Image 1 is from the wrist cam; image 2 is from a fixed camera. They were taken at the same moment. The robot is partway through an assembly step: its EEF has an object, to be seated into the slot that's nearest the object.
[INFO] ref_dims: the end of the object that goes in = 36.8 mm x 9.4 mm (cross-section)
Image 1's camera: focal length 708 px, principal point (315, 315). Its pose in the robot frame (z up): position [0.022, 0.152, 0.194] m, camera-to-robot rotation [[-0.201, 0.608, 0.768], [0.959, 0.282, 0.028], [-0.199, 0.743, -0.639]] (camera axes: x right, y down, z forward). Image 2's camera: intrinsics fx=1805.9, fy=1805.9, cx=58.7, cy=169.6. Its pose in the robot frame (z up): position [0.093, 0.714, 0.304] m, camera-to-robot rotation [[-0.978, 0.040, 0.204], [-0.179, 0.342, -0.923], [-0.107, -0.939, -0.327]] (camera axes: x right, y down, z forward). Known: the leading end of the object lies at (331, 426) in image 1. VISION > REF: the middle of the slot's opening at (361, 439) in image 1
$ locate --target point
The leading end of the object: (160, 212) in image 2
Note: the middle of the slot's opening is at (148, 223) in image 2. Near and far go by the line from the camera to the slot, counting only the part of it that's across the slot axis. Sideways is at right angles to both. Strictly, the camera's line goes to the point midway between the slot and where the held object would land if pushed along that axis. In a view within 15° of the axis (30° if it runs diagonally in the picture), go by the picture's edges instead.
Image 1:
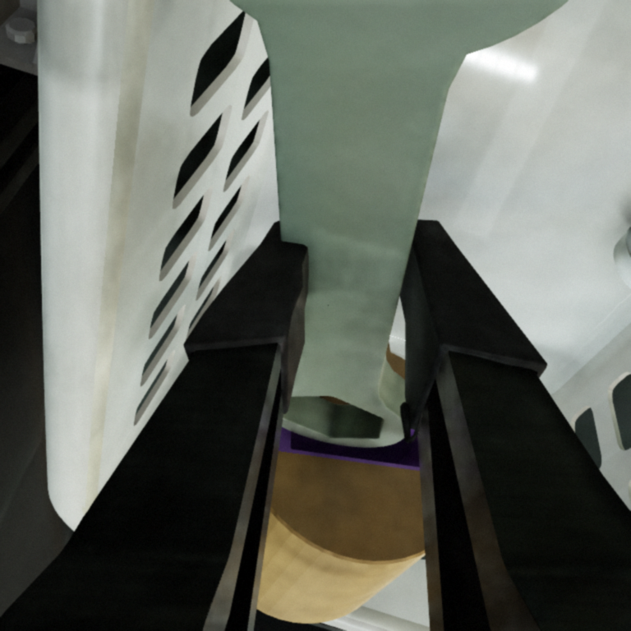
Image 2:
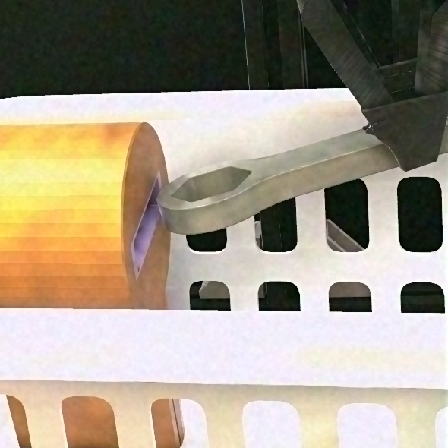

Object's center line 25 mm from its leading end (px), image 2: (234, 190)
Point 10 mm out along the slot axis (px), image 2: (178, 223)
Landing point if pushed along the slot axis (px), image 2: (154, 212)

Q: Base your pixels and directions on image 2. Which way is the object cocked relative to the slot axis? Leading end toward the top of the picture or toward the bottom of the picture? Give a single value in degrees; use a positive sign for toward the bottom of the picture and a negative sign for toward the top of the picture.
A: 16

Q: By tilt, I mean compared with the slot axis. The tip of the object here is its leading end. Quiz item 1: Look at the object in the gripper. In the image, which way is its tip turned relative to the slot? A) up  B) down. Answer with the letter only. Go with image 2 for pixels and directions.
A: B
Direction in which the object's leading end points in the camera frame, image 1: [-0.02, 0.47, 0.88]

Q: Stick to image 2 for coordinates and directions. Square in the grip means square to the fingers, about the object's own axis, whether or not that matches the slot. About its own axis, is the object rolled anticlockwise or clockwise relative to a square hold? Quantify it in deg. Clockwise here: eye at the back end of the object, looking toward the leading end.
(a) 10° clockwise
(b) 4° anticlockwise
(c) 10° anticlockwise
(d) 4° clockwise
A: a
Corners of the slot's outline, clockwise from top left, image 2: (157, 177), (161, 205), (138, 272), (133, 242)

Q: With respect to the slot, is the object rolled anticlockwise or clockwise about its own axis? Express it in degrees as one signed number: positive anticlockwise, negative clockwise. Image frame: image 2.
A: -11

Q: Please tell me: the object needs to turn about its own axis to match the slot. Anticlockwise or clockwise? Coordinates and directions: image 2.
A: Anticlockwise
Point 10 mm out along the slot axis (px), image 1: (374, 422)

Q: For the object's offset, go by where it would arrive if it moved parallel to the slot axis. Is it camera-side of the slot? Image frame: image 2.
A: No.

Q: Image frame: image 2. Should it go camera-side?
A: Yes.

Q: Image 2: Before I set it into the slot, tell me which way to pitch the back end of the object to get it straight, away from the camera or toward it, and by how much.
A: Toward the camera by 8°

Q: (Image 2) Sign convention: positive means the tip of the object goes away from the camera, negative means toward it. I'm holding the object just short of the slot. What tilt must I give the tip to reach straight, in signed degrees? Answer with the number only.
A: 8
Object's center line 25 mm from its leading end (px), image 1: (335, 390)
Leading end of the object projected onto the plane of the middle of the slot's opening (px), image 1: (328, 430)
